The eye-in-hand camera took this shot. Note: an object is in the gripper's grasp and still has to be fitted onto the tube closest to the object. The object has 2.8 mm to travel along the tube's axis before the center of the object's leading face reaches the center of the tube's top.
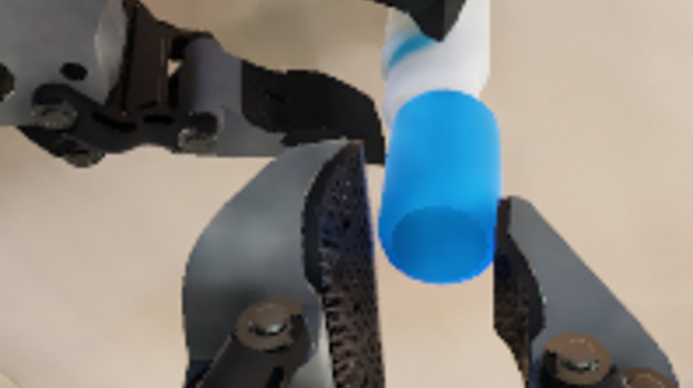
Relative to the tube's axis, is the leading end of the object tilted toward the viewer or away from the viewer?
Away
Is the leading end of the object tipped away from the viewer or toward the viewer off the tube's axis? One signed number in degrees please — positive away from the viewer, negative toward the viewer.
8
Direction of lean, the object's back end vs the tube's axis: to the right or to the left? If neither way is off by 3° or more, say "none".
none
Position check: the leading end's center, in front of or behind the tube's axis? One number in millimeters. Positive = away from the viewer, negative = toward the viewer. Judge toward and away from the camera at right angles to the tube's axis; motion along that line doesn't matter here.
3
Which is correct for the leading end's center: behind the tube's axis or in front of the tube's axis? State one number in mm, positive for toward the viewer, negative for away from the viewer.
-3
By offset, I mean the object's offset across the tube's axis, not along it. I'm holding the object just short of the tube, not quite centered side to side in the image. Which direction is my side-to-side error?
Rightward.
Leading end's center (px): [445, 135]
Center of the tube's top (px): [430, 117]
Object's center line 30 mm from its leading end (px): [440, 223]
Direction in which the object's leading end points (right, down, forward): [0.07, -0.50, 0.86]
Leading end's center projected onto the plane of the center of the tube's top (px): [445, 127]
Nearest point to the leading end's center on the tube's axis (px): [429, 125]
